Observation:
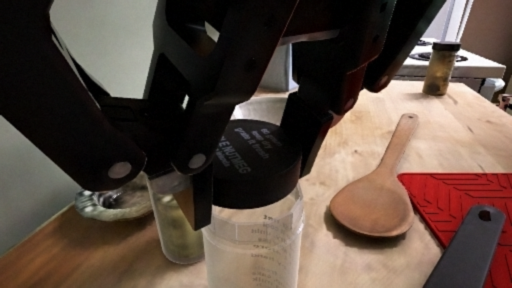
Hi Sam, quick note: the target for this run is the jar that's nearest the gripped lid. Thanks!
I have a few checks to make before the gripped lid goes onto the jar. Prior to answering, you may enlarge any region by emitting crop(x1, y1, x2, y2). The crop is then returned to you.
crop(150, 68, 370, 288)
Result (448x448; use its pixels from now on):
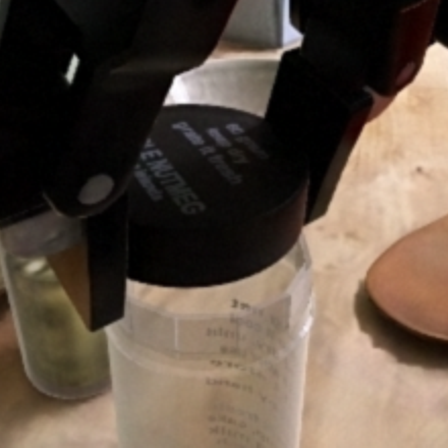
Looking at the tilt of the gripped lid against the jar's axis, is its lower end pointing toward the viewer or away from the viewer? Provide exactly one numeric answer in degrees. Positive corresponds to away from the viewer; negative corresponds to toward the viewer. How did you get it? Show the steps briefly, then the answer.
Lower end at [188, 207]
10 mm back along its center line: [187, 169]
If it were straight, that would be at [185, 167]
The difference has a component of 1.9 px toward the viewer
At about 2.18 px/mm, that's 1.9 / 2.18 = 0.9 mm
Its top leans asin(0.9 / 10) = 5° that way, so its lower end points away from the viewer
=> 5
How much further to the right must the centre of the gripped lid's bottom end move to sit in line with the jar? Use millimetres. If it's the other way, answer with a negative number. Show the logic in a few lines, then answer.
Lower end at [188, 207], jar at [207, 247]
Gap along the axis ≈ 5.7 mm
Pushed straight on, it lands at [189, 229]
Its miss has a component of 17.3 px to the left
Scale that way ≈ 4.57 px/mm
Offset = 17.3 / 4.57 = 3.8 mm
=> 3.8
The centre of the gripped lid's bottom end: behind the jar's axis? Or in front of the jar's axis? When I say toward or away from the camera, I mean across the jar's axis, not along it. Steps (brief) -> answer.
Lower end at [188, 207], jar at [207, 247]
Gap along the axis ≈ 5.7 mm
Pushed straight on, it lands at [189, 229]
Its miss has a component of 19.4 px away from the viewer
Scale that way ≈ 2.61 px/mm
Offset = 19.4 / 2.61 = 7.4 mm
=> Behind
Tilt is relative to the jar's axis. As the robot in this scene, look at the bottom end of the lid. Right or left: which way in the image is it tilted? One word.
left
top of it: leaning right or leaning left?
right
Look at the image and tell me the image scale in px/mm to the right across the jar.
4.7
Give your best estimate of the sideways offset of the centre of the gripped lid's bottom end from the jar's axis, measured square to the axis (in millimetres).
8.3
